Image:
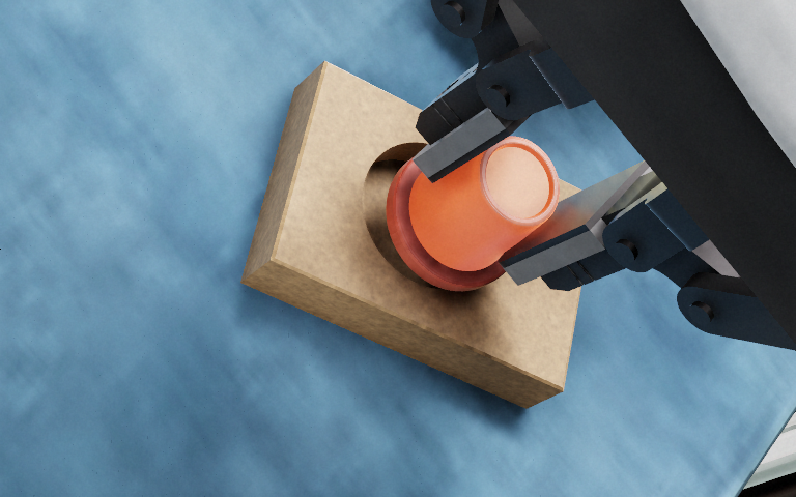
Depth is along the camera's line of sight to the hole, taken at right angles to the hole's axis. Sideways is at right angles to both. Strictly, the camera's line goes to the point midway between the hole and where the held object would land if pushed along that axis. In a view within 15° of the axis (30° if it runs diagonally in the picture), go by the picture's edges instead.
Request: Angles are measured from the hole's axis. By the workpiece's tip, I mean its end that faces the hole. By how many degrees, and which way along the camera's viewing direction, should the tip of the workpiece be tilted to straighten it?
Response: 5° toward the camera
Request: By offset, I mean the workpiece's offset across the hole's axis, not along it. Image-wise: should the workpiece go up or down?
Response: Up
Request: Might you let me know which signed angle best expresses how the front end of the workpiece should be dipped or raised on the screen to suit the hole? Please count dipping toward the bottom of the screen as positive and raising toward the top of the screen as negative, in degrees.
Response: +2°
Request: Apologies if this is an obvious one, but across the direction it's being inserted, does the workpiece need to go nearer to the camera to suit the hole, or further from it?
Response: nearer
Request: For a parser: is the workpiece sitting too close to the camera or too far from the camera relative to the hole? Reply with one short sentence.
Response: It is too far from the camera.
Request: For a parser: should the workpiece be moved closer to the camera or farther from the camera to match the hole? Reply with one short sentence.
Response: It should be moved closer to the camera.
